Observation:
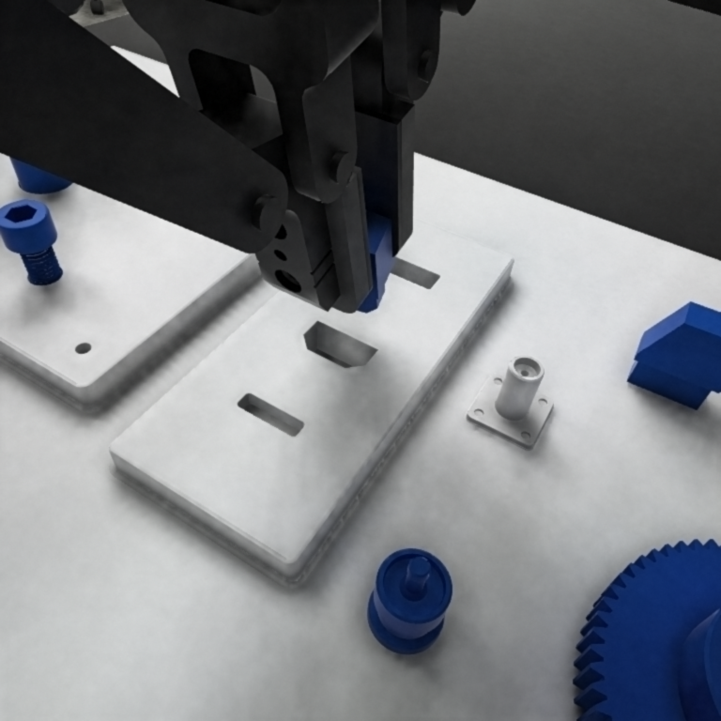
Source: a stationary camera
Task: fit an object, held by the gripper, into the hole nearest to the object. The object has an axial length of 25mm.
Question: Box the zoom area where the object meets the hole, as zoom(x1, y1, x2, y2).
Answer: zoom(250, 230, 420, 400)
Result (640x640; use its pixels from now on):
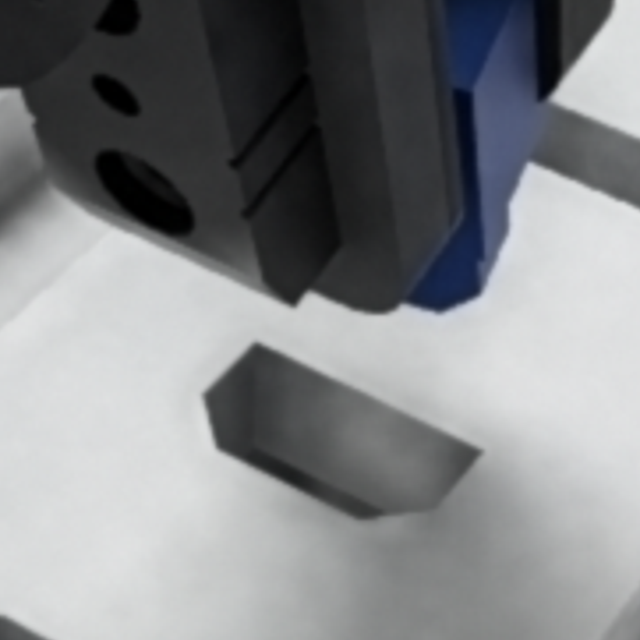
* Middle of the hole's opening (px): (328, 437)
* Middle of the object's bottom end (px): (373, 244)
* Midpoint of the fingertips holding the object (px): (351, 38)
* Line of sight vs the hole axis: 44 deg
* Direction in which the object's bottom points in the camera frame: [0.07, 0.52, 0.85]
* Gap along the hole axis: 10.8 mm
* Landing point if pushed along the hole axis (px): (366, 359)

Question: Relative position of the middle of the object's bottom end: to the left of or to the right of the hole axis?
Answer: Right

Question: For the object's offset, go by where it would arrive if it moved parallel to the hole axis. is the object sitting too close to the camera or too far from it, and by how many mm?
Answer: too far from the camera, 7.8 mm

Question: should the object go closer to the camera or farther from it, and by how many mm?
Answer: closer to the camera, 7.8 mm

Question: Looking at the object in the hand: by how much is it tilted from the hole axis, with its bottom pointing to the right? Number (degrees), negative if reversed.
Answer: 7

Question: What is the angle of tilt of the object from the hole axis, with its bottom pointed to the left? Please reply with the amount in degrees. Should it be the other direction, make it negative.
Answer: -7

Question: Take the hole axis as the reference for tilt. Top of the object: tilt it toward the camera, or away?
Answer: Away

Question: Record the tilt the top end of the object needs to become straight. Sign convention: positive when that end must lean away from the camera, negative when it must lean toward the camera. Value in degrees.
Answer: 11°
